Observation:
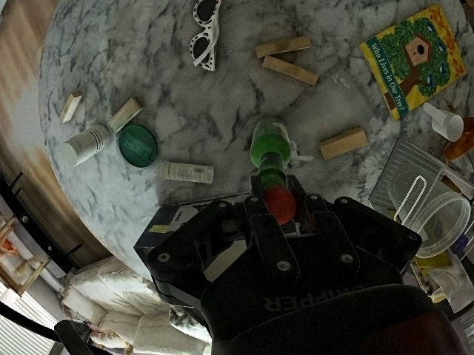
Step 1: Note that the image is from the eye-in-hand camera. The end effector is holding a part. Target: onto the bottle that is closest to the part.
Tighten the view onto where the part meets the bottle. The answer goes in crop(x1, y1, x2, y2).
crop(220, 150, 320, 250)
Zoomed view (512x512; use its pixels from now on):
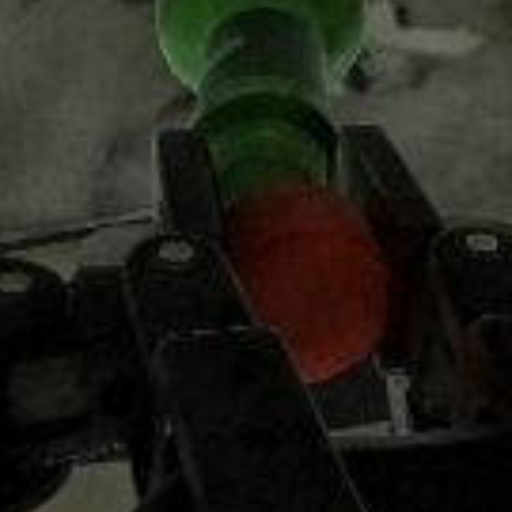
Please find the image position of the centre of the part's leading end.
(286, 257)
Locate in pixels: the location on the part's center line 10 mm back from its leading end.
(300, 293)
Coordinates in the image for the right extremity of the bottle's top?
(327, 215)
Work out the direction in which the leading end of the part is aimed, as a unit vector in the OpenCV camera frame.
[-0.02, -0.38, 0.92]
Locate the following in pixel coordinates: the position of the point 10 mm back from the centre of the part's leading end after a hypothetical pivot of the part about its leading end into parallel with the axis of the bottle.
(287, 301)
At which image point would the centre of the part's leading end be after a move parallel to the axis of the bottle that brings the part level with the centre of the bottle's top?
(285, 181)
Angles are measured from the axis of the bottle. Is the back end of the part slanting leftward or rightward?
It slants rightward.
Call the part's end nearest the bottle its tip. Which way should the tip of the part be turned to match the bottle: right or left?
Right
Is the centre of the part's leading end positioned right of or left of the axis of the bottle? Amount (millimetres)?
right, 3.6 mm
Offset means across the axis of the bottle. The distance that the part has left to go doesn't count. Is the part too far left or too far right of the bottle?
right
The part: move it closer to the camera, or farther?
Farther
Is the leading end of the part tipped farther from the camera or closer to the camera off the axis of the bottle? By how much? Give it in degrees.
farther, 6 degrees
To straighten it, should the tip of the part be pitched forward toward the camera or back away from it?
The tip should be pitched forward toward the camera.
